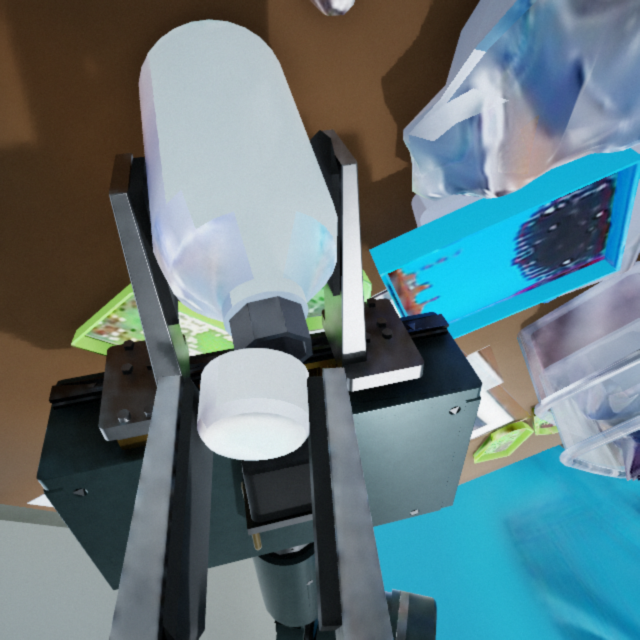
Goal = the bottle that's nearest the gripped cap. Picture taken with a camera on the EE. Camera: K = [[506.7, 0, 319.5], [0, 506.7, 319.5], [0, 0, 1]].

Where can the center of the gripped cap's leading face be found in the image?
(255, 380)
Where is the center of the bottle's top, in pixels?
(275, 355)
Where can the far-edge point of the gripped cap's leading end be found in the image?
(261, 407)
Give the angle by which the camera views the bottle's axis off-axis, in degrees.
59°
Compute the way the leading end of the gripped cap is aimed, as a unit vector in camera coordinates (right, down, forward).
[-0.08, -0.76, 0.64]
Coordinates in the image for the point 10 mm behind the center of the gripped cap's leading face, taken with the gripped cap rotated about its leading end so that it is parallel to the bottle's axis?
(264, 425)
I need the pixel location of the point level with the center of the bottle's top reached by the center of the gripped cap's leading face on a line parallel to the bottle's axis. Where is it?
(251, 359)
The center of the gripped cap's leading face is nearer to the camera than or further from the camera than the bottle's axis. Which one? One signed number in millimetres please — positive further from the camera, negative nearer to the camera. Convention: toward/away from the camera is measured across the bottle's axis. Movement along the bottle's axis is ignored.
-0.5
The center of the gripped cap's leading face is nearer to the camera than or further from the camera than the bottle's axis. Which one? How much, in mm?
Nearer, 0.5 mm
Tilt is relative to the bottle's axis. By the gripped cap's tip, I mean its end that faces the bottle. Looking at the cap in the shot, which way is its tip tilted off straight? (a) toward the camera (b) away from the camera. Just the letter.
b
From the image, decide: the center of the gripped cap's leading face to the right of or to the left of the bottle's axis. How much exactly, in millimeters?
Left, 5.0 mm
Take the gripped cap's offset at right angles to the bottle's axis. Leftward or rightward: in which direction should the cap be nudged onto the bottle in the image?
Rightward
